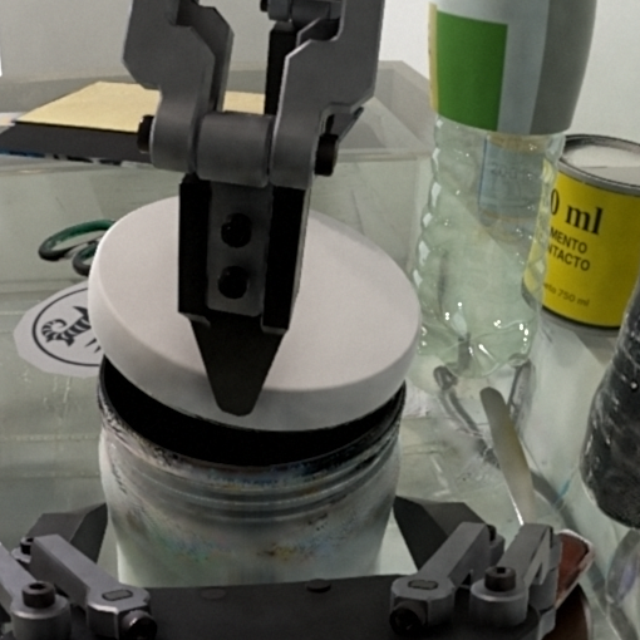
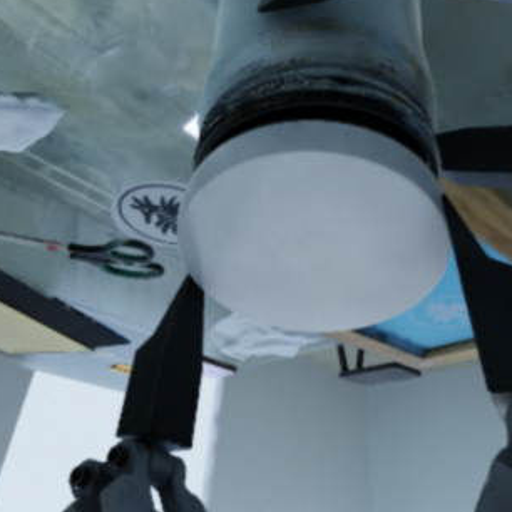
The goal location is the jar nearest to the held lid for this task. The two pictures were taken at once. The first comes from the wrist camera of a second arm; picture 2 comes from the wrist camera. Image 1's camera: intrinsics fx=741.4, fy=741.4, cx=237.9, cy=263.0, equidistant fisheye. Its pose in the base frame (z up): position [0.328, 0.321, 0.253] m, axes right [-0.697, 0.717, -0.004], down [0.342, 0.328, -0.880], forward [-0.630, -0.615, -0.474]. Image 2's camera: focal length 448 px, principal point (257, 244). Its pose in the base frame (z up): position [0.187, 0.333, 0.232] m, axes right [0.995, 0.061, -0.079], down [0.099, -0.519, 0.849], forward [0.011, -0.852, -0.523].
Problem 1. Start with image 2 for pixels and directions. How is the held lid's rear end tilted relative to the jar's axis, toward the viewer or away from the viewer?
toward
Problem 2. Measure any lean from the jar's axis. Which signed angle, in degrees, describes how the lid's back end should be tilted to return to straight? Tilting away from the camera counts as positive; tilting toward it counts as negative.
+11°
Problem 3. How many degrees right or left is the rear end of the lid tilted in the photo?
2° left.
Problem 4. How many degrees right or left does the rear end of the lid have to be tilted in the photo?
2° right.
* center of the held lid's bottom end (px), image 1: (253, 312)
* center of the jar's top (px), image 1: (251, 362)
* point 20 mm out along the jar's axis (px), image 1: (251, 300)
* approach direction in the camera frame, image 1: [0.00, 0.88, 0.47]
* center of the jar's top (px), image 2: (312, 195)
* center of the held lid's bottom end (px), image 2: (309, 232)
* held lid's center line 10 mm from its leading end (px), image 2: (308, 254)
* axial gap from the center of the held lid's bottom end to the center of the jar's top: 16.1 mm
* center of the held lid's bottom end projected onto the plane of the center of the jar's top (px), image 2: (310, 195)
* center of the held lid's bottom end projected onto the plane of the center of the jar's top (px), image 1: (252, 361)
